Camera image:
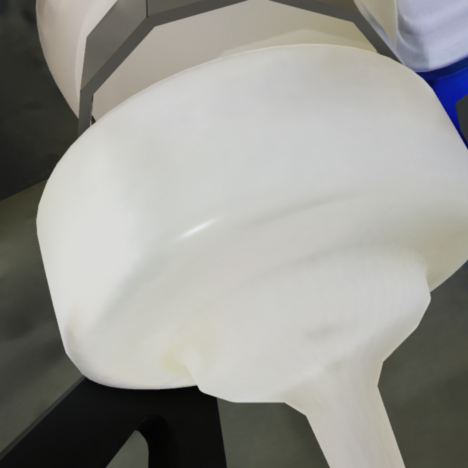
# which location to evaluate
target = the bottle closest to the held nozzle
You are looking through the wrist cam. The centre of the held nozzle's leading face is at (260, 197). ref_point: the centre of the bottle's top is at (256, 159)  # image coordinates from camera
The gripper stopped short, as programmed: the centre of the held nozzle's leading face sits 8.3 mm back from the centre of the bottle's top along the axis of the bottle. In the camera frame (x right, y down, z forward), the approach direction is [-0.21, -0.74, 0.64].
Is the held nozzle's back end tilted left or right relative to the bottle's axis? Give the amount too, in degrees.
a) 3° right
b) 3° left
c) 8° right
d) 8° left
c
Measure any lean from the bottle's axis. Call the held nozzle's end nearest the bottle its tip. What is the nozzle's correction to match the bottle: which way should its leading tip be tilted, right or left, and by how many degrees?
Right, 8 degrees
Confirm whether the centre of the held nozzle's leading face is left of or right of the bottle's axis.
Left
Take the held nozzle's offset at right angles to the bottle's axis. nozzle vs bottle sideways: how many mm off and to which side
0.7 mm, left
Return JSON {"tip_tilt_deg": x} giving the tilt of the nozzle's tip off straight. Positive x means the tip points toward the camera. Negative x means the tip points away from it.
{"tip_tilt_deg": 15}
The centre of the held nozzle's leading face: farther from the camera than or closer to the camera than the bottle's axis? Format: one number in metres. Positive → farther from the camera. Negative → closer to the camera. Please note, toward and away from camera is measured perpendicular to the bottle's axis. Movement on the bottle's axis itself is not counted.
-0.0001
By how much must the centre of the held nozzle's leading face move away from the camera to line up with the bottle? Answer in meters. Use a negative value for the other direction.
0.0001
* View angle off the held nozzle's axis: 61°
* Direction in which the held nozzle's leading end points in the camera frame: [-0.36, -0.84, 0.39]
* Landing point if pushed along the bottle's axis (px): (251, 159)
